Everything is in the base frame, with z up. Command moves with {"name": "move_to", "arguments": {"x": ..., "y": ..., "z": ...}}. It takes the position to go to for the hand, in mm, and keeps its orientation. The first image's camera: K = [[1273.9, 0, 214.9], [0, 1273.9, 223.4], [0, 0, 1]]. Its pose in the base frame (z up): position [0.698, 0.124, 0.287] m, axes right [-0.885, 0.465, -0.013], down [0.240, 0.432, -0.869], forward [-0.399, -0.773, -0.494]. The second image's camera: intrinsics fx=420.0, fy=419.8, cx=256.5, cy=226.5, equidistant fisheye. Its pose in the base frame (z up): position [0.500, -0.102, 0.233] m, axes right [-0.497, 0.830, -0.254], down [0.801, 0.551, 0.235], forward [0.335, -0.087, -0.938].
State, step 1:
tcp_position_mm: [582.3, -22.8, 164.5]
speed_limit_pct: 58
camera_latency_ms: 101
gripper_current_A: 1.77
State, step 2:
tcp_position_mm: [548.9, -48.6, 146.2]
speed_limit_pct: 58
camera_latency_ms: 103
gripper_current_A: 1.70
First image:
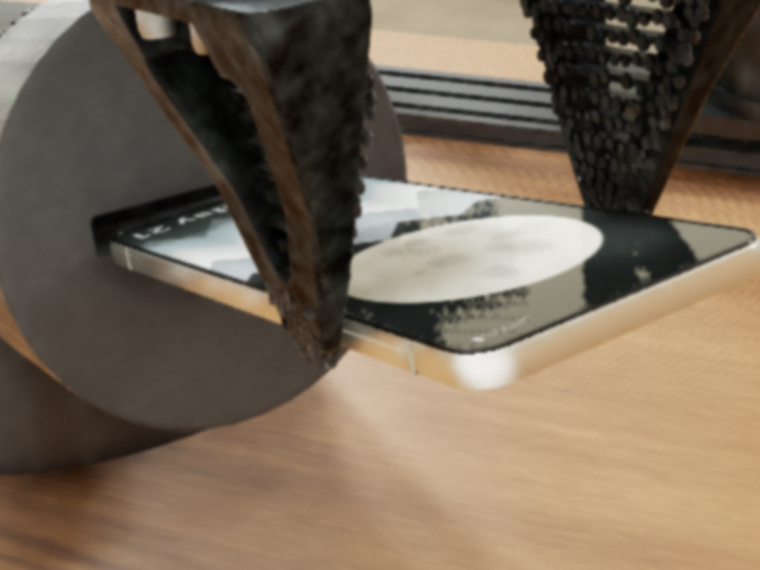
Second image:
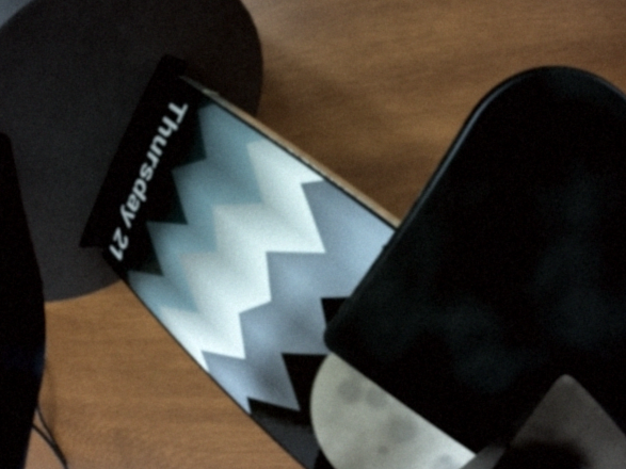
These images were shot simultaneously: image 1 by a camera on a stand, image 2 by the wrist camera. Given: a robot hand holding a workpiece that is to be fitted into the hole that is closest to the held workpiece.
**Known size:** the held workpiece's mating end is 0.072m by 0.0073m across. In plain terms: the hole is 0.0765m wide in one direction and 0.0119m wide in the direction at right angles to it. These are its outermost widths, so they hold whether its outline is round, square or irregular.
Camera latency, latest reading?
103 ms
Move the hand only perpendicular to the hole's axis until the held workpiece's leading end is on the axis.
{"name": "move_to", "arguments": {"x": 547.9, "y": -49.2, "z": 148.1}}
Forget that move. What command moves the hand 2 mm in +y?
{"name": "move_to", "arguments": {"x": 548.9, "y": -46.6, "z": 146.2}}
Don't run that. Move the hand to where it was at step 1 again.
{"name": "move_to", "arguments": {"x": 582.3, "y": -22.8, "z": 164.5}}
